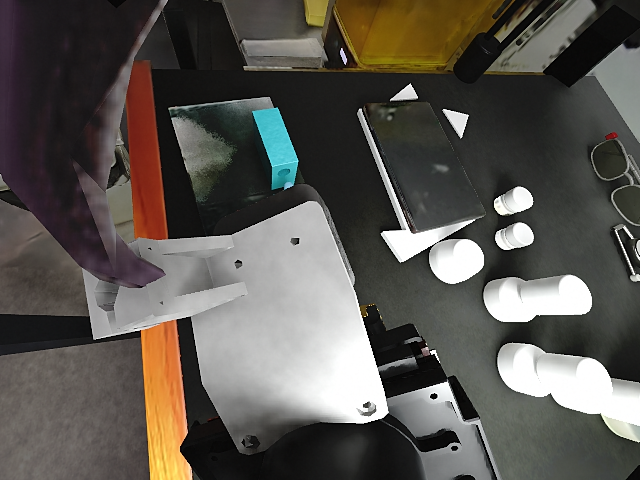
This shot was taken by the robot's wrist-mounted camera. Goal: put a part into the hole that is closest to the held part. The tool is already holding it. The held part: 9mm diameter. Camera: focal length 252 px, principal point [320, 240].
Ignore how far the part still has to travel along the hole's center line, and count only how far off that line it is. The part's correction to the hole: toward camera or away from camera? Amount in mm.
Toward camera, 3.1 mm.
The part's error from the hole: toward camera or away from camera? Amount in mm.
Away from camera, 3.1 mm.
